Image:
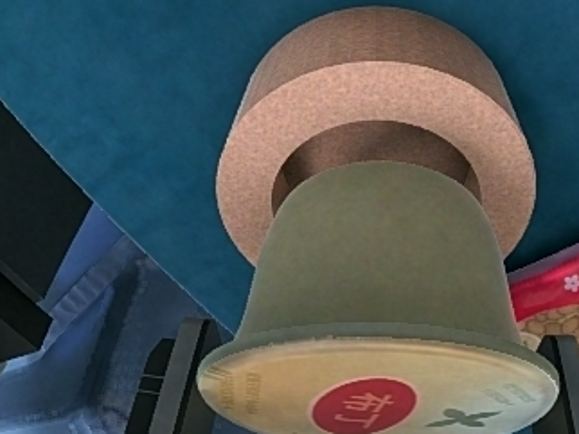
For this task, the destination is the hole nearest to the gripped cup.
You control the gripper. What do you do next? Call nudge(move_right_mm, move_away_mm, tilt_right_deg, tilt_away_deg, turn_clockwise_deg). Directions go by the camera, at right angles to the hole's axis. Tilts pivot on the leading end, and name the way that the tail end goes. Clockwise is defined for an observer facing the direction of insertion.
nudge(-1.4, 10.6, 2, -10, 0)
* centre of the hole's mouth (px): (376, 210)
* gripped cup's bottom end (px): (381, 227)
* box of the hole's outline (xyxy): [271, 119, 480, 280]
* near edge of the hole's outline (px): (374, 119)
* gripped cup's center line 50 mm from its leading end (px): (377, 413)
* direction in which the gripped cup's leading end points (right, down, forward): [0.03, -0.77, 0.64]
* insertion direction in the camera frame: [0.00, -0.64, 0.77]
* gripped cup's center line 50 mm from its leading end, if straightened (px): (384, 396)
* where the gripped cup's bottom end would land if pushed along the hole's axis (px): (380, 182)
